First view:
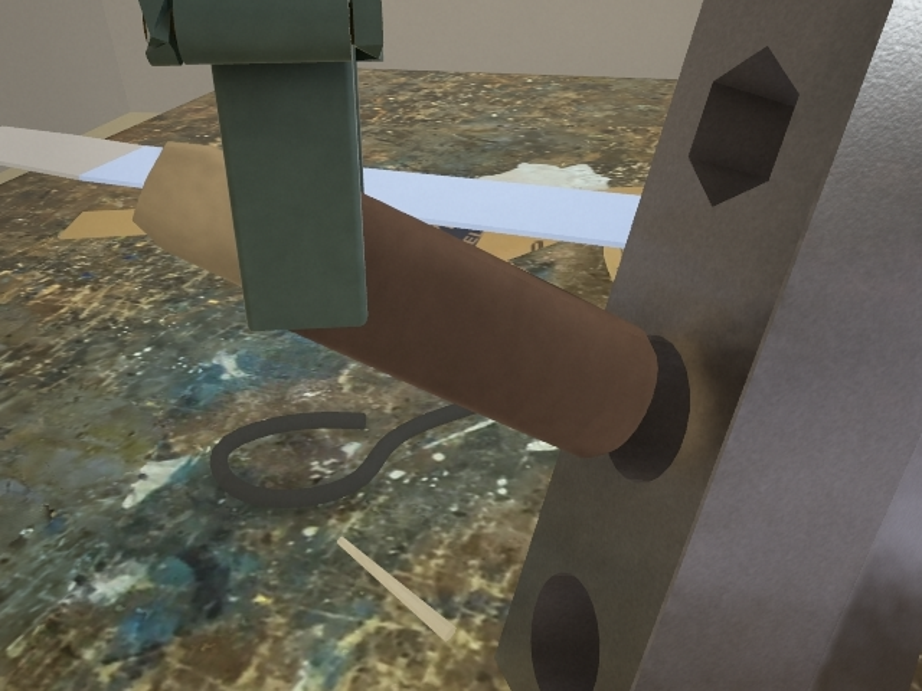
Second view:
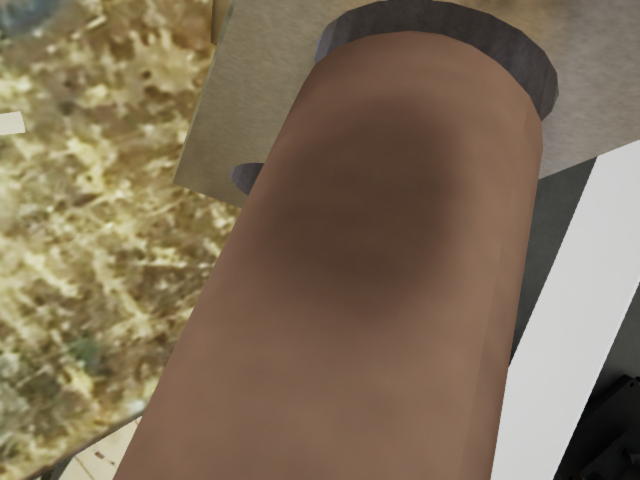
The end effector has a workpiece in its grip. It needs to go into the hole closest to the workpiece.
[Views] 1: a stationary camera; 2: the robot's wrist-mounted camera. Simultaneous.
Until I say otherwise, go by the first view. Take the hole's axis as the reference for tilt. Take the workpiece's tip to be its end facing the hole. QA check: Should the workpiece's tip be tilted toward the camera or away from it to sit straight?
The tip should be tilted 3° away from the camera.

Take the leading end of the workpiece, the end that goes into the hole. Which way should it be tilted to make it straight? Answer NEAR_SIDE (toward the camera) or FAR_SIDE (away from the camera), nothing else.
FAR_SIDE

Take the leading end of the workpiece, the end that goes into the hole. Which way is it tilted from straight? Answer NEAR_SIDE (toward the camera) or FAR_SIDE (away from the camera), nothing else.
NEAR_SIDE

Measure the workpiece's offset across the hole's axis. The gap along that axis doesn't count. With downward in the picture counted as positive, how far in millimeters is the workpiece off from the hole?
-2 mm

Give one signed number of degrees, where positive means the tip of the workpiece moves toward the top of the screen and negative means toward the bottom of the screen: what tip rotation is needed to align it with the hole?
15

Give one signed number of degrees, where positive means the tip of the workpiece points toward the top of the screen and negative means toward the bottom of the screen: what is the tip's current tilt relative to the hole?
-15
